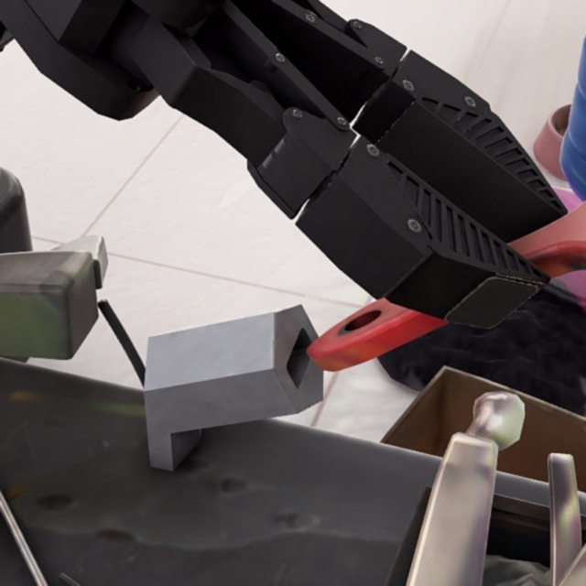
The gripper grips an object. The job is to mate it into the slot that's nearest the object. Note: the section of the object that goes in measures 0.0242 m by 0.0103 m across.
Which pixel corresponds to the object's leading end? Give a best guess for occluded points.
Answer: [312, 358]

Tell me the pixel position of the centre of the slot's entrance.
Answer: [300, 357]

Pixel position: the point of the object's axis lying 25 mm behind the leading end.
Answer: [361, 335]

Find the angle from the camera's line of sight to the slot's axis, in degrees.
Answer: 62.9

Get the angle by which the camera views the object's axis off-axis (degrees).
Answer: 52.0

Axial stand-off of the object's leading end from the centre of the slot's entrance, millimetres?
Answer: 5.8 mm

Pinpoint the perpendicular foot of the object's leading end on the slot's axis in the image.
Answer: [313, 354]

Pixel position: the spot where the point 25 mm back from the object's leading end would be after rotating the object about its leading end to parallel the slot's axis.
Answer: [372, 347]

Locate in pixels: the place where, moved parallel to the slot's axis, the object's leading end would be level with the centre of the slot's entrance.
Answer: [299, 360]

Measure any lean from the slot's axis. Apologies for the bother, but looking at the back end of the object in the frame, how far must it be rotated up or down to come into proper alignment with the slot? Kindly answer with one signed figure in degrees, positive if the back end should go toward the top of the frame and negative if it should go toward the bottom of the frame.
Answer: -11.8°

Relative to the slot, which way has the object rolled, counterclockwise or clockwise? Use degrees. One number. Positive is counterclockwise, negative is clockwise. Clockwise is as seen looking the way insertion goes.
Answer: -2.3

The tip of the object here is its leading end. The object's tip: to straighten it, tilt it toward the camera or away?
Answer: Toward, by 12.5°.

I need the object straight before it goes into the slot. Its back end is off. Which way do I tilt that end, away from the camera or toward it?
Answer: Away from the camera.

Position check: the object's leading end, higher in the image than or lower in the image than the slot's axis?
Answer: lower

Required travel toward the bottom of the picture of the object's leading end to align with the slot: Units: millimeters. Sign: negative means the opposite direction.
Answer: -1.2

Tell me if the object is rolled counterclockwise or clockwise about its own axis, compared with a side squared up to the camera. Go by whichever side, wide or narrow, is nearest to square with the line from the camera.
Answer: counterclockwise
